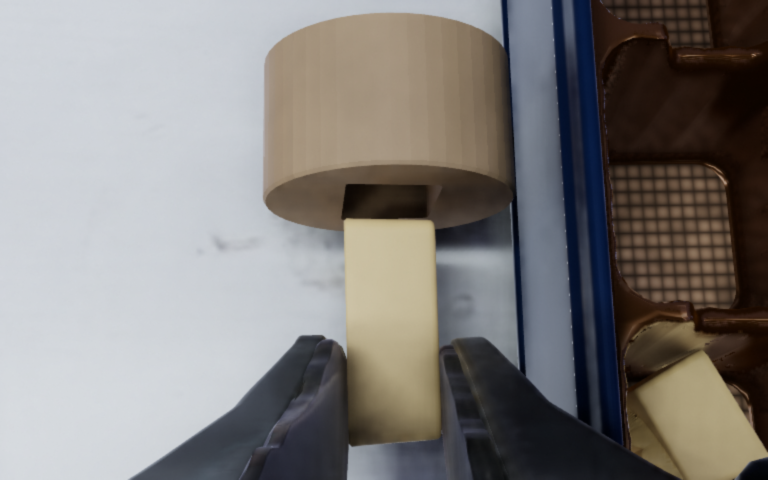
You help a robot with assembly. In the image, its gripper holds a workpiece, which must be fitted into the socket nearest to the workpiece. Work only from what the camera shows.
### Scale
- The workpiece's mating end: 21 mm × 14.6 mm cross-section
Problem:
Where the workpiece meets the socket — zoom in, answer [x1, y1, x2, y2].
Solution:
[170, 80, 570, 480]
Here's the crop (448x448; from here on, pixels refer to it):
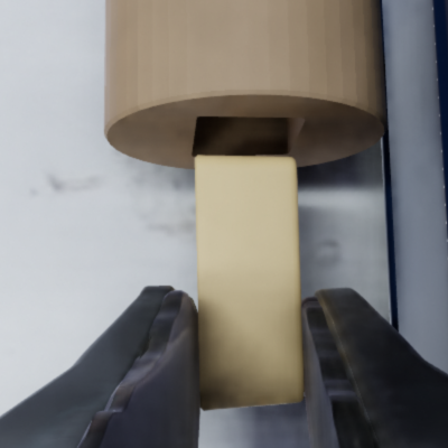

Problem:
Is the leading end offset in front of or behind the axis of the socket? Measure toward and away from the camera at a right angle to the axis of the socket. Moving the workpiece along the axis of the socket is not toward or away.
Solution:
behind

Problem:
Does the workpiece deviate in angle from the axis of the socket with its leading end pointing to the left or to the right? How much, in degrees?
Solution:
left, 1°

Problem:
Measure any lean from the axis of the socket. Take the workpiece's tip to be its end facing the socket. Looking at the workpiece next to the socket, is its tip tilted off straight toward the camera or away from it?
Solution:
Its tip is tilted off toward the camera.

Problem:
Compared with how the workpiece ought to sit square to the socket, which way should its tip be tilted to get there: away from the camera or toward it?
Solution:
Away from the camera

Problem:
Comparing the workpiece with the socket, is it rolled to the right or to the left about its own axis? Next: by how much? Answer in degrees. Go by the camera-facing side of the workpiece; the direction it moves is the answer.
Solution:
left, 4°
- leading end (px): (244, 161)
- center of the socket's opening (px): (245, 137)
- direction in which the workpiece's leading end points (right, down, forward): [-0.03, -0.99, 0.11]
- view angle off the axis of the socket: 74°
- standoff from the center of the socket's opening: 3 mm
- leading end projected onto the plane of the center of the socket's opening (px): (244, 141)
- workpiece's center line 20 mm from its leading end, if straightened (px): (247, 293)
